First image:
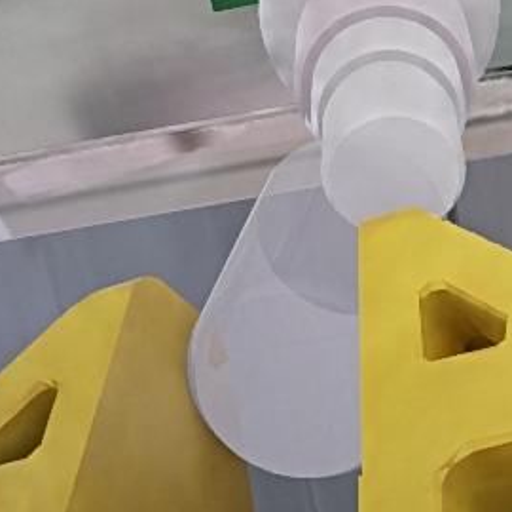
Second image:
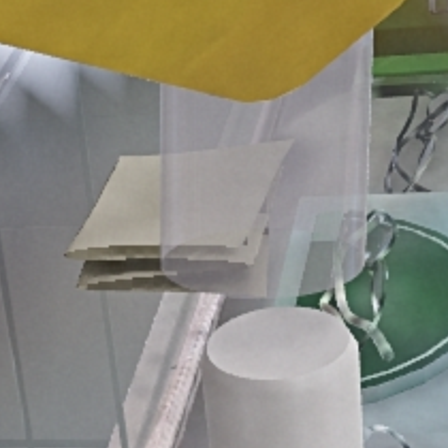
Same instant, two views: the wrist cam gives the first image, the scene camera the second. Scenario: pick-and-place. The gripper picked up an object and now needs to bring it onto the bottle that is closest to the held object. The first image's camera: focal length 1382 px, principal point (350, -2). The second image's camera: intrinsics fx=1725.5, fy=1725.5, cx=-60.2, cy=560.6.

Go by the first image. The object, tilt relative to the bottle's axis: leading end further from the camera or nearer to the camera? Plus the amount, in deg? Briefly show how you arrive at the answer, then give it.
Leading end at (351, 227)
20 mm back along its center line: (309, 348)
If it were straight, that would be at (349, 360)
The difference has a component of 10.7 px nearer to the camera
At about 12.4 px/mm, that's 10.7 / 12.4 = 0.9 mm
Its back end leans asin(0.9 / 20) = 3° that way, so its leading end points further from the camera
Answer: further, 3 degrees
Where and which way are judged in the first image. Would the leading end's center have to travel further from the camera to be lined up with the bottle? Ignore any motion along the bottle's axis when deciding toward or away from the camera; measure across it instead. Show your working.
The first image: leading end at (351, 227), bottle at (393, 177)
The second image: leading end at (261, 261), bottle at (277, 340)
Let g be the gap along the axis, d the offset away from the first image's camera, and s the offset to the right in the first image
s ≈ -3.6 mm
In the first image it looks 4.0 mm out along the axis: 0.43 g + 0.9 d + 0.03 s = 4.0
In the second image it looks 6.5 mm out along the axis: 0.87 g + 0.16 d - 0.47 s = 6.5
Solving: g = 5.1 mm, d = 2.1 mm
Answer: no
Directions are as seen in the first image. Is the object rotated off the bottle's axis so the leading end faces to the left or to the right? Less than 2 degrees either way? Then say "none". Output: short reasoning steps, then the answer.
Leading end at (351, 227)
20 mm back along its center line: (309, 348)
If it were straight, that would be at (349, 360)
The difference has a component of 40.0 px to the left
At about 14.18 px/mm, that's 40.0 / 14.18 = 2.8 mm
Its back end leans asin(2.8 / 20) = 8° that way, so its leading end points to the right
Answer: right
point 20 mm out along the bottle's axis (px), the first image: (398, 295)
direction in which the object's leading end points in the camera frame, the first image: [0.15, -0.27, 0.95]
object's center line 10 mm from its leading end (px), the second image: (264, 141)
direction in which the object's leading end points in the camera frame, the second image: [0.08, 0.87, 0.49]
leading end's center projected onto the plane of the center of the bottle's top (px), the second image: (266, 317)
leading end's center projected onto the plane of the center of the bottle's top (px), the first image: (352, 200)
